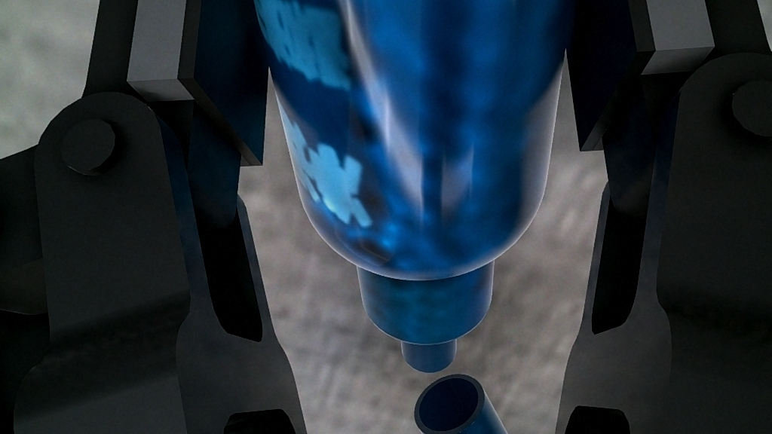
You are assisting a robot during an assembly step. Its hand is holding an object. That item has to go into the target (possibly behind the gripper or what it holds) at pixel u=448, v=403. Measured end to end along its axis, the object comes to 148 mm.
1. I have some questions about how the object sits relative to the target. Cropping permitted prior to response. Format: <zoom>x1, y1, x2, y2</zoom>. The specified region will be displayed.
<zoom>260, 134, 560, 434</zoom>
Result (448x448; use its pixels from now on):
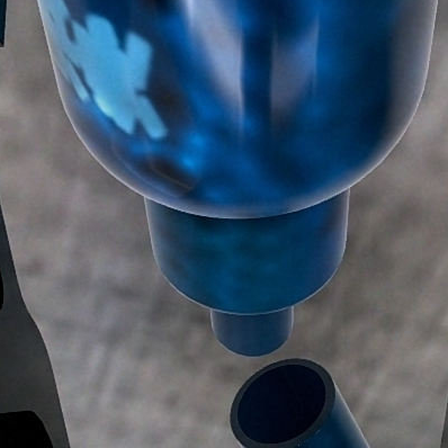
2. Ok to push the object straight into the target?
No. Swing the object's back end 15 degrees left and 19 degrees to the far side, pivoting on its leading end. Move the object 2.3 mm left and 1.3 mm to the near side. Then slide it straight in.
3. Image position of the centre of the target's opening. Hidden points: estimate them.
(280, 402)
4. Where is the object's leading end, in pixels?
(252, 324)
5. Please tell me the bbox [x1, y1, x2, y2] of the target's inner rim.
[237, 364, 325, 443]
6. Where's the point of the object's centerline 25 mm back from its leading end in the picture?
(247, 215)
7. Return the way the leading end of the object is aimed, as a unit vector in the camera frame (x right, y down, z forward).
[0.08, 0.74, 0.67]
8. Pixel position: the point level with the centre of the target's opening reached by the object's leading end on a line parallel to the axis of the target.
(290, 389)
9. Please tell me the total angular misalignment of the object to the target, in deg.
24
